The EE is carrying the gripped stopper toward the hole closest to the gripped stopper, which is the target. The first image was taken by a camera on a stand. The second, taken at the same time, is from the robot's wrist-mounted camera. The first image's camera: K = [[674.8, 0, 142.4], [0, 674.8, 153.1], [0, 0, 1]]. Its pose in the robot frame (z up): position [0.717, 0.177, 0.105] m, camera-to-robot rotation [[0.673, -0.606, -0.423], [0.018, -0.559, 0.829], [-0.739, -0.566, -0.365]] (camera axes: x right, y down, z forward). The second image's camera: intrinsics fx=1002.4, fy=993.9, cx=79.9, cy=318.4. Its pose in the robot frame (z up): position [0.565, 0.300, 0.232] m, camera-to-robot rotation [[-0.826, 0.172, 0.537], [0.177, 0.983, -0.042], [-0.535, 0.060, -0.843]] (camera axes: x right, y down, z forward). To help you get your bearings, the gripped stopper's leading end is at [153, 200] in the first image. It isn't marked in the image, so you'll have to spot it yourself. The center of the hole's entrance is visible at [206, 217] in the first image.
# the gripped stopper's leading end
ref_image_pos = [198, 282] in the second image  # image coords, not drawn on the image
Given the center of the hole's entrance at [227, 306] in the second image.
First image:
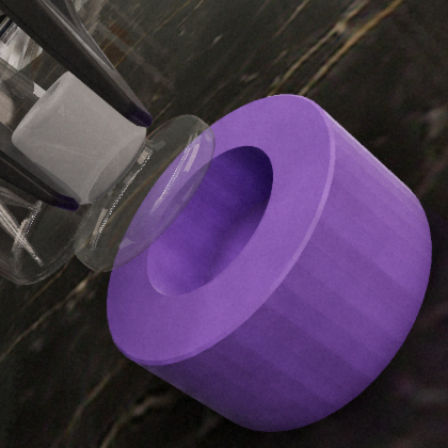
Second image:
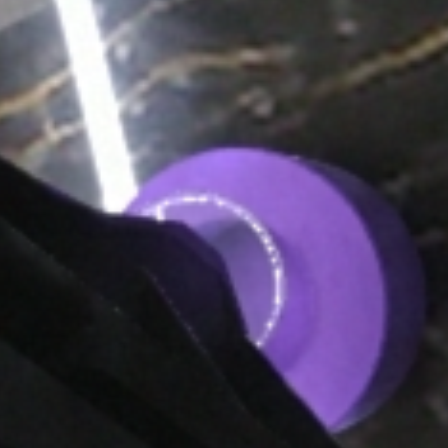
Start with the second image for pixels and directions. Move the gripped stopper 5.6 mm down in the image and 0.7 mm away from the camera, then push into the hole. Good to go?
No. Swing the gripped stopper's tail end 8° up in the image, pivoting on its leading end. Then make that move, and guide it straight in.
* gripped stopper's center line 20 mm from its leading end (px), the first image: [80, 138]
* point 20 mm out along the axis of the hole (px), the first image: [139, 167]
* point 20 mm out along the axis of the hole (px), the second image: [186, 311]
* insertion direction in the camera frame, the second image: [0.54, -0.06, 0.84]
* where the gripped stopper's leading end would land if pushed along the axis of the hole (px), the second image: [228, 280]
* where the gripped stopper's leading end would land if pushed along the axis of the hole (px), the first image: [203, 237]
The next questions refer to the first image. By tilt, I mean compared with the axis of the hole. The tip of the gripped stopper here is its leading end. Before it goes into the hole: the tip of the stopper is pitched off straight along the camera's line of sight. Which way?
Toward the lens
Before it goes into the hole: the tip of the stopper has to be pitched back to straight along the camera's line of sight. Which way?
Away from the lens
